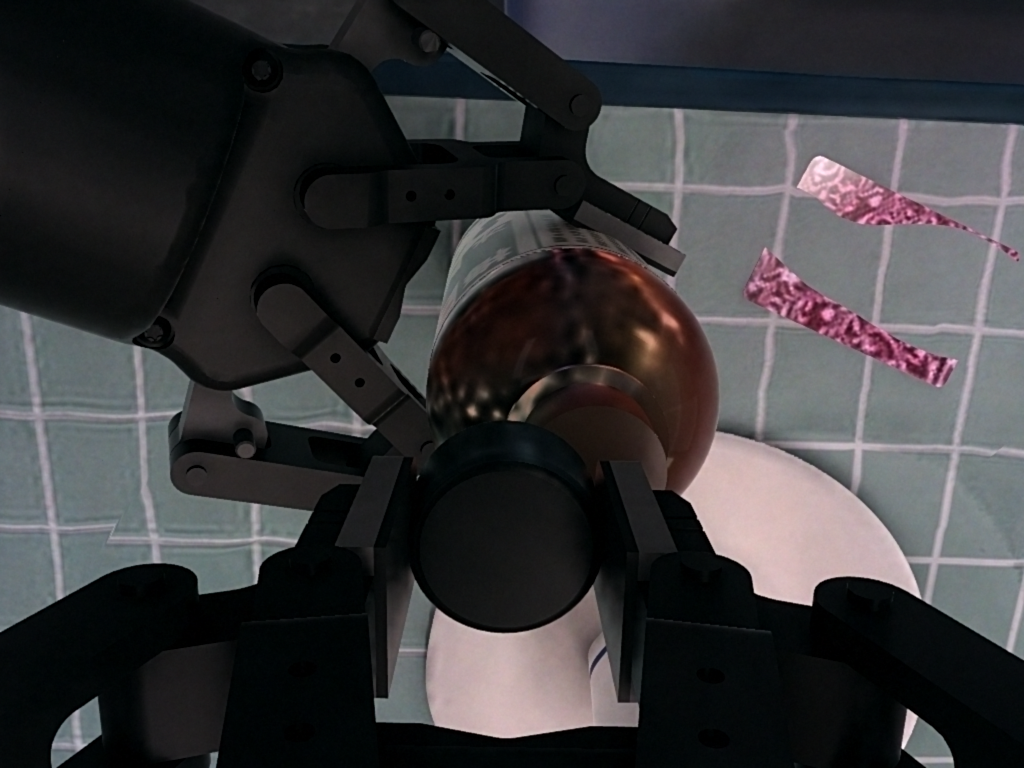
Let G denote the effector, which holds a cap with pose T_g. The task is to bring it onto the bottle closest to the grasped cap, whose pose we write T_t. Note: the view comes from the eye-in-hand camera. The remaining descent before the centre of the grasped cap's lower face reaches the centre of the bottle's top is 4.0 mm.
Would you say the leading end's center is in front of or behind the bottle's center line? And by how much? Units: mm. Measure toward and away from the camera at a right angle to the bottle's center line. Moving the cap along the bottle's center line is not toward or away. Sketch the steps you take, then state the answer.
Leading end at [505, 505], bottle at [594, 475]
Gap along the axis ≈ 4.0 mm
Pushed straight on, it lands at [504, 496]
Its miss has a component of 5.4 px away from the viewer
Scale that way ≈ 5.42 px/mm
Offset = 5.4 / 5.42 = 1.0 mm
Answer: behind, 1.0 mm
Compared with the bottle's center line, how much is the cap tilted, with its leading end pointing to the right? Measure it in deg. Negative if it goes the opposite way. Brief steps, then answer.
Leading end at [505, 505]
10 mm back along its center line: [505, 532]
If it were straight, that would be at [506, 531]
The difference has a component of 1.1 px to the left
At about 6.34 px/mm, that's 1.1 / 6.34 = 0.2 mm
Its tail end leans asin(0.2 / 10) = 1° that way, so its leading end points to the right
Answer: 1
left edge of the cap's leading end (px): [415, 520]
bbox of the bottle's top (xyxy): [521, 405, 667, 542]
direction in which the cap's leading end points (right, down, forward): [-0.01, -0.30, 0.96]
